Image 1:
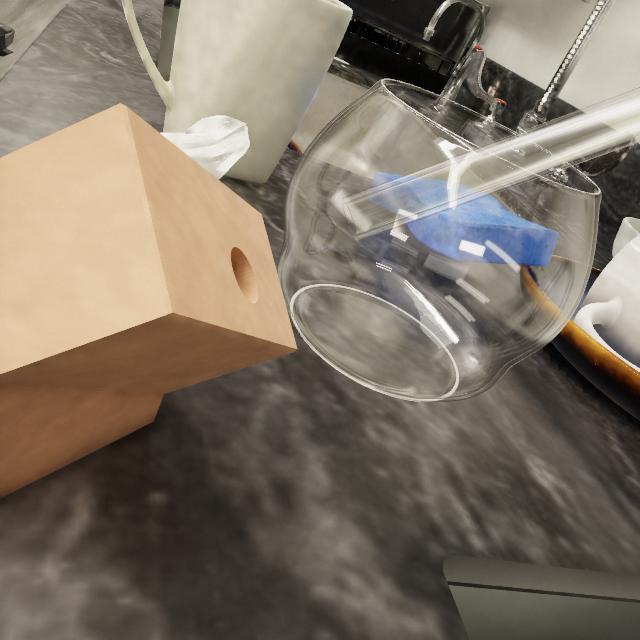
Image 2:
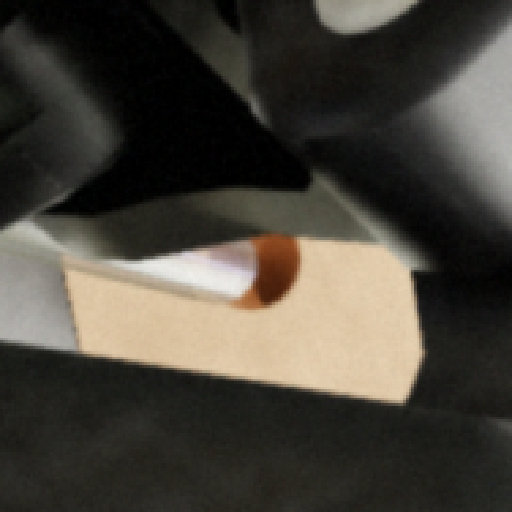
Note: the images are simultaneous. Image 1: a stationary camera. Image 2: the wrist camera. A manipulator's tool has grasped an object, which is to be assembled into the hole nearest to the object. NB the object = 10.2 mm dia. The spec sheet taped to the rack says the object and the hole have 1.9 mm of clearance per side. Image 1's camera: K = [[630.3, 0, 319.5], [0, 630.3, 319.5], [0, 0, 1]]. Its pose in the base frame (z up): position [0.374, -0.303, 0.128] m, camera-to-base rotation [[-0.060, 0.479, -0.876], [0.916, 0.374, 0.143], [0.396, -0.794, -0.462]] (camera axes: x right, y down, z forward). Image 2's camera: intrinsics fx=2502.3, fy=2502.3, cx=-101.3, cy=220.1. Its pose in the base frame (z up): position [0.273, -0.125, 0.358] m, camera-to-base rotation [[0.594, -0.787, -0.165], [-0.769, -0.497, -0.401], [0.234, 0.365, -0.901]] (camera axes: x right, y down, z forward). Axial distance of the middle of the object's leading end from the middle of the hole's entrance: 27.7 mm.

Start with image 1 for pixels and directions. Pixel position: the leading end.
x=349, y=220

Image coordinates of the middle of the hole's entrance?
x=244, y=275

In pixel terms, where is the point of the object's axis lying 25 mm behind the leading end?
x=459, y=180

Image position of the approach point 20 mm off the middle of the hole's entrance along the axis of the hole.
x=323, y=246

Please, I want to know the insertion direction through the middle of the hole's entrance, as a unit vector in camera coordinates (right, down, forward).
[-0.92, 0.31, 0.23]

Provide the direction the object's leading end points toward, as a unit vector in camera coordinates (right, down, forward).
[-0.92, 0.30, 0.23]

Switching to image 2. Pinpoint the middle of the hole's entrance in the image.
x=249, y=259

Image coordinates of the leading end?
x=218, y=263

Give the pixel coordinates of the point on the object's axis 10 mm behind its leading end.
x=198, y=257

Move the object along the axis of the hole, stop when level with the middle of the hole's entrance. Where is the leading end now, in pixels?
x=269, y=277

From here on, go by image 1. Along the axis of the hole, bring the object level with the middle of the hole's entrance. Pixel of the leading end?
x=238, y=261

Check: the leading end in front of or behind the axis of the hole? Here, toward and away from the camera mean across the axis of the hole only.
in front

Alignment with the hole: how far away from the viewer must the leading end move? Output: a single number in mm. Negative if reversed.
1.0

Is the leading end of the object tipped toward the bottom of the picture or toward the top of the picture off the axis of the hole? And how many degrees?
0.3° up

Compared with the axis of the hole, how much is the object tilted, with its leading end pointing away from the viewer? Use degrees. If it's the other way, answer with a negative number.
0.2

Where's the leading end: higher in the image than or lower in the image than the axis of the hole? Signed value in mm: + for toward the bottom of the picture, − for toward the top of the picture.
-3.6

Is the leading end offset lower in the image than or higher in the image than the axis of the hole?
higher

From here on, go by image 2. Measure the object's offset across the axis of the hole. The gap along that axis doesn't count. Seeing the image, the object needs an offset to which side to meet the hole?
The left

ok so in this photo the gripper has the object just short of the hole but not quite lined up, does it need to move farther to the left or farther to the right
farther to the left
